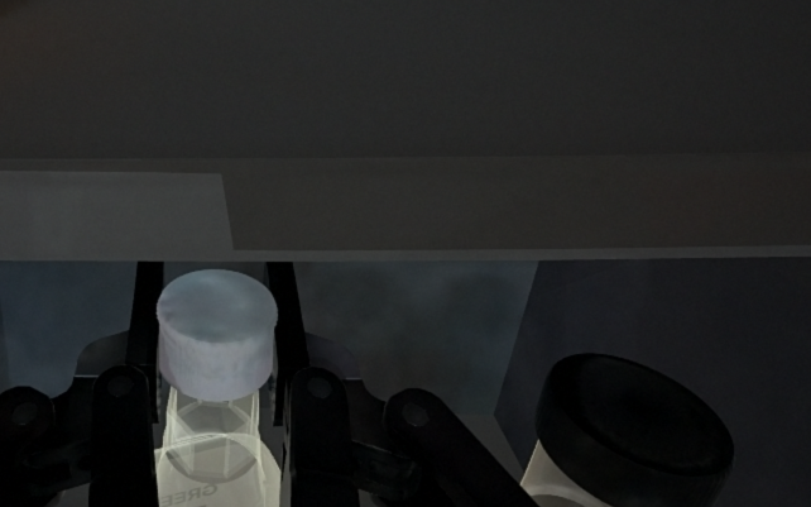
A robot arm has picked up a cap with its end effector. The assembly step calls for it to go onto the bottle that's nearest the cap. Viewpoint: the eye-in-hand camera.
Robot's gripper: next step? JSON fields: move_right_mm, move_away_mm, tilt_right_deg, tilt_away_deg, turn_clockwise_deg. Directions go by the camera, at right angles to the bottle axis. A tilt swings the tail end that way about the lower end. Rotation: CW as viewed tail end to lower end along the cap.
{"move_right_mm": 0.3, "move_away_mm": -4.2, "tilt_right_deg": 1, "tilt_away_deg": -1, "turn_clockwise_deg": 0}
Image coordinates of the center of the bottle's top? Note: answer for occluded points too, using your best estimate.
(213, 400)
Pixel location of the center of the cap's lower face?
(215, 356)
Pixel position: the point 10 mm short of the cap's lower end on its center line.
(216, 324)
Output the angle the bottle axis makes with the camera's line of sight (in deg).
44 degrees
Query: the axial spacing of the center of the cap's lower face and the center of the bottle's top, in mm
10.6 mm
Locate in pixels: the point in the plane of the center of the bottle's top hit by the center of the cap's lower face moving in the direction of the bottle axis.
(213, 387)
